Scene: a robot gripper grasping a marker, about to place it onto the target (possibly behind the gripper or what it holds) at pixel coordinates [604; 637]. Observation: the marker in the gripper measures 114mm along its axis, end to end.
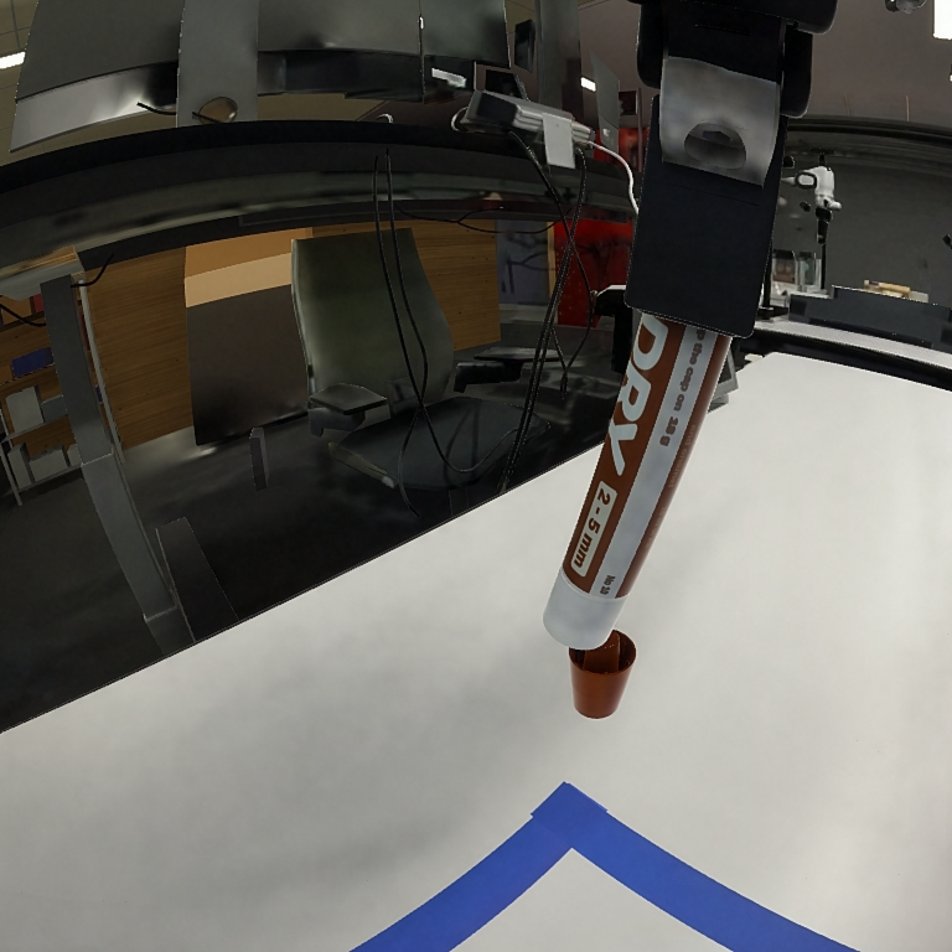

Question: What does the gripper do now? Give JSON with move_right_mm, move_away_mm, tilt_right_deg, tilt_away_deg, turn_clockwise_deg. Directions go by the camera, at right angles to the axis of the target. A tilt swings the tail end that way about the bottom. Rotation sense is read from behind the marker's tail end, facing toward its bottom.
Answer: {"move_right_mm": 7.7, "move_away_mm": 5.5, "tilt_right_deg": -16, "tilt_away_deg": 0, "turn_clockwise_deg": 0}
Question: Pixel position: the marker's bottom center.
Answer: (575, 624)
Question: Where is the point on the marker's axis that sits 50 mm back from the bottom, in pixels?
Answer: (647, 446)
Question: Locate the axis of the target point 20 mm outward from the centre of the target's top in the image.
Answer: (609, 579)
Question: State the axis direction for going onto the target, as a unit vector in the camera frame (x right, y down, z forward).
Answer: [0.08, 0.91, 0.41]
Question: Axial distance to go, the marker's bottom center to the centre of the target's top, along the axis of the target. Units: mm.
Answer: 9 mm
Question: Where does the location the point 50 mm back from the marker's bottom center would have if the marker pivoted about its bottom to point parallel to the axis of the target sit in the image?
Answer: (580, 436)
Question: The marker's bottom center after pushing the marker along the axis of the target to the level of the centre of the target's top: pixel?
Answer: (574, 649)
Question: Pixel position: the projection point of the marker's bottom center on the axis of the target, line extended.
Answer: (606, 612)
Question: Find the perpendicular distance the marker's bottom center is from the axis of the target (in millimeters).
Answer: 9 mm
